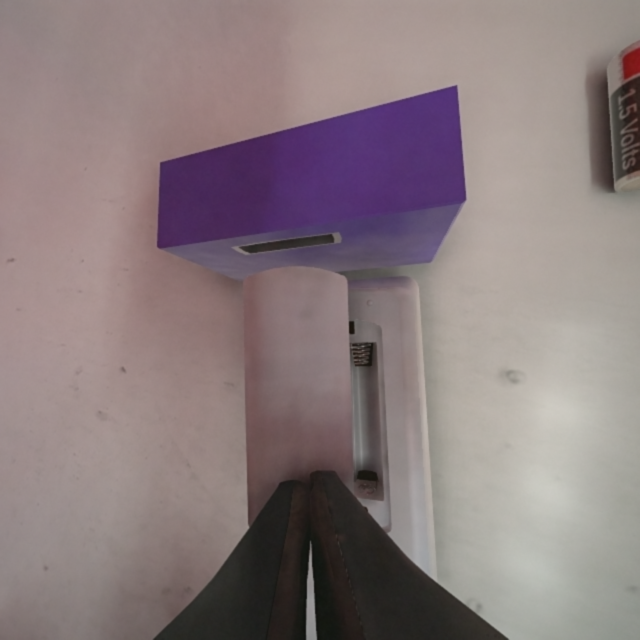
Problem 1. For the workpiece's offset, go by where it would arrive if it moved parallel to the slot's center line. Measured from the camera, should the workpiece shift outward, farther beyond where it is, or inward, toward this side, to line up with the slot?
Outward

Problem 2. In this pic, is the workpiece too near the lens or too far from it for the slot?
Too near

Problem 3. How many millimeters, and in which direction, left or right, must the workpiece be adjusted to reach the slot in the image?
2.3 mm, left

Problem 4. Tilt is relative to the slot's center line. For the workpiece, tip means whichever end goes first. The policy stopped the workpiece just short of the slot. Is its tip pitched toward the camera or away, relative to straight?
Its tip is pitched toward the camera.
